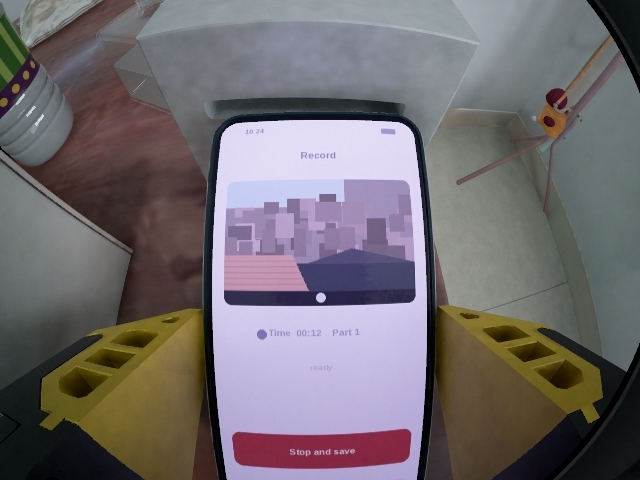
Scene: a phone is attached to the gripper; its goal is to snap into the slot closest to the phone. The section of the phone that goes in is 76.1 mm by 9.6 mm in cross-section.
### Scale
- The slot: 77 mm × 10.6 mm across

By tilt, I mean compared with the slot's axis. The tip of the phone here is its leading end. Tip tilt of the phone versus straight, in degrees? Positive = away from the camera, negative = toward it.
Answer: -12°

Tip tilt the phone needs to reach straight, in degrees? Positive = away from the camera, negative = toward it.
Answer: +12°

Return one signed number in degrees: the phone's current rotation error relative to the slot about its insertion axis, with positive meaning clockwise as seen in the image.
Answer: -2

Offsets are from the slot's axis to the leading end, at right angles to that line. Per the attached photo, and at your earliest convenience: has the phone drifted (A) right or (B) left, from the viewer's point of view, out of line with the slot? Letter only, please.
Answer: A

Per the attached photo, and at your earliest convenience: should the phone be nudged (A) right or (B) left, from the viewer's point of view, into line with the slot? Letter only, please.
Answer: B

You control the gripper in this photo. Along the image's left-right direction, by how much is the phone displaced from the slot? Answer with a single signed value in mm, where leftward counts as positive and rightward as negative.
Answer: -5.2 mm
